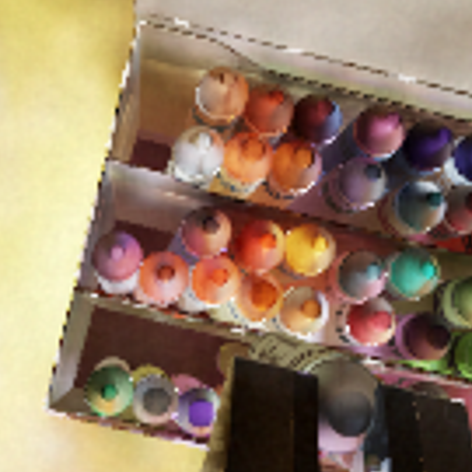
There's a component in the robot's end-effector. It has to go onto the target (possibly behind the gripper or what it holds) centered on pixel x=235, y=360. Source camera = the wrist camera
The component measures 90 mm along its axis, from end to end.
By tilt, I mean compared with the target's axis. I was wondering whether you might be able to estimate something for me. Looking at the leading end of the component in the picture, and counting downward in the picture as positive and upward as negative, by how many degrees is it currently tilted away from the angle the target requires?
-2°
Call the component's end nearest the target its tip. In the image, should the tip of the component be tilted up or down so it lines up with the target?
down
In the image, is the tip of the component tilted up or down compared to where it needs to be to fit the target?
up
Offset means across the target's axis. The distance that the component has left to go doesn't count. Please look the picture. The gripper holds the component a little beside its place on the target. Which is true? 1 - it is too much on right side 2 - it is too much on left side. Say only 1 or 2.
2
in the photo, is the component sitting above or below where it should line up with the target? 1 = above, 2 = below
1
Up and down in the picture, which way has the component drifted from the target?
Up
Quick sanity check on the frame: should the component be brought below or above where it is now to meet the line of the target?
Below
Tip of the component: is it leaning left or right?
Right.
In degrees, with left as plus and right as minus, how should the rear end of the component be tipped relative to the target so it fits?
-2°
